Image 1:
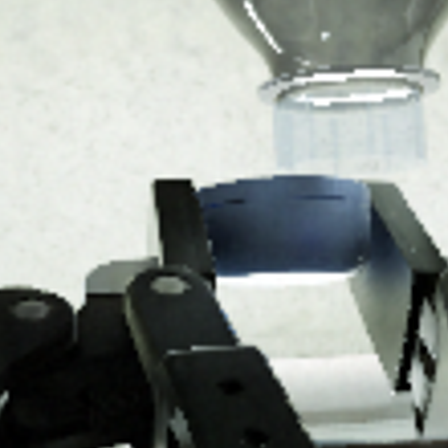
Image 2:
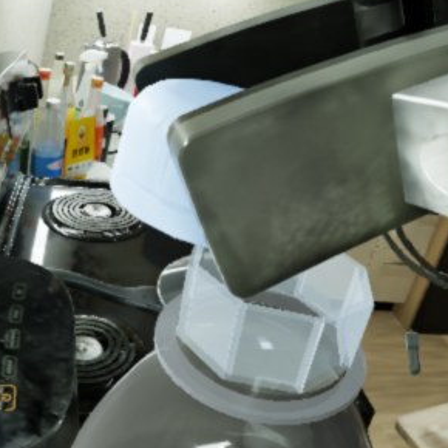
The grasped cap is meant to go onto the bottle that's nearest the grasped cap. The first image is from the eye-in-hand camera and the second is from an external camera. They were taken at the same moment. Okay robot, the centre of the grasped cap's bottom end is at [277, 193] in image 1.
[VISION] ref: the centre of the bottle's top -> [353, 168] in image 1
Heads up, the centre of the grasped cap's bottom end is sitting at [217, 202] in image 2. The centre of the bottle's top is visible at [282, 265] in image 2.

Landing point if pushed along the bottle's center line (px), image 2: [213, 222]
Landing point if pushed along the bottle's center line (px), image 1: [276, 174]
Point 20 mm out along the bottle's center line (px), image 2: [324, 126]
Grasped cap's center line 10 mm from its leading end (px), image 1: [280, 250]
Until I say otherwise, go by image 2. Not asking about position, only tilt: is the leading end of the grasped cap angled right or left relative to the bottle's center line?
Left
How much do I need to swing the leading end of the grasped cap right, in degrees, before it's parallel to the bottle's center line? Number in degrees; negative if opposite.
+4
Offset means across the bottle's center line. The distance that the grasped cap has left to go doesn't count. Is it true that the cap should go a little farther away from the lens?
No
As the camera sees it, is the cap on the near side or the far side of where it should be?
the far side
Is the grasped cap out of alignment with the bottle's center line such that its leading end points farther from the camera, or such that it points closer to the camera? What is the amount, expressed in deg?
1° closer
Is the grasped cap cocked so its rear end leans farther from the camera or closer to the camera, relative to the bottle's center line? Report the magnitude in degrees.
1° farther
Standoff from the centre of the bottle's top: 3 mm
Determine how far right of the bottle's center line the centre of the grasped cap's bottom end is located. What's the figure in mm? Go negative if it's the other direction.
-11
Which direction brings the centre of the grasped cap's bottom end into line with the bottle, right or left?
Right
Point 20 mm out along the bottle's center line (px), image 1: [358, 286]
